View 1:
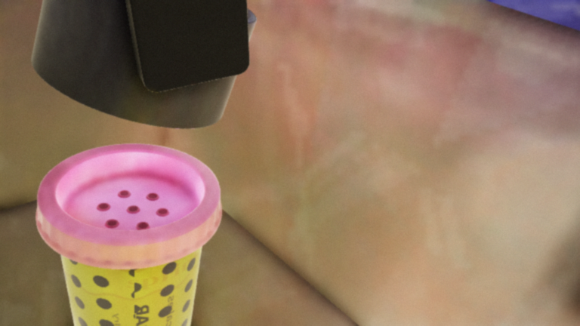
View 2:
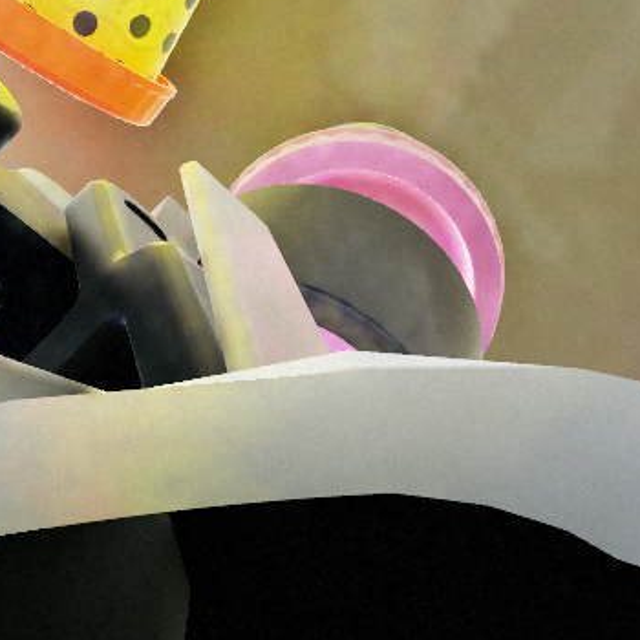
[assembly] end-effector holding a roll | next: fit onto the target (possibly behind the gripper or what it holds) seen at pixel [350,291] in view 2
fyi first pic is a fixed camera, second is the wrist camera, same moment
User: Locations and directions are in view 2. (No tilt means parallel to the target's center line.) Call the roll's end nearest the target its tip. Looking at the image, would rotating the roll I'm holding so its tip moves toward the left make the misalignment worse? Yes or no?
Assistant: No
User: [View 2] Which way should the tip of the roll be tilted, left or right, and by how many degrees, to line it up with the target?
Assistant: Left, 9 degrees
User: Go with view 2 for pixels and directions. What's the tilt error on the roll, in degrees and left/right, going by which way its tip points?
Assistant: 9° right
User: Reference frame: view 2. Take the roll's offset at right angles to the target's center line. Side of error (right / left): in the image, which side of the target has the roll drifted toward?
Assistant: Left
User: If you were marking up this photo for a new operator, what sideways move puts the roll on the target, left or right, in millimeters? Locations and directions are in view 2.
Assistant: Right, 4 mm
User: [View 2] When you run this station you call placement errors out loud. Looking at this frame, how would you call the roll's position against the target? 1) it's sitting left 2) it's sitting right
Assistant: 1
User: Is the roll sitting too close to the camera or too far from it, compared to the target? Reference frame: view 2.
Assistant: Too close
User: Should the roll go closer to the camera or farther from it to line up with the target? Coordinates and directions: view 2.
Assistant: Farther
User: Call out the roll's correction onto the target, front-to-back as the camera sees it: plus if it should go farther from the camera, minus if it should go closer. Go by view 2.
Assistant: +4 mm
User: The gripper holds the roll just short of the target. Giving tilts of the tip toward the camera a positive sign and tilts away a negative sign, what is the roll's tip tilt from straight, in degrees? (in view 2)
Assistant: +12°
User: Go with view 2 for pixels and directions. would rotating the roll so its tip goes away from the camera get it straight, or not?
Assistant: yes
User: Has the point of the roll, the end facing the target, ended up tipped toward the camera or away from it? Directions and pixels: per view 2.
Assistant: Toward the camera
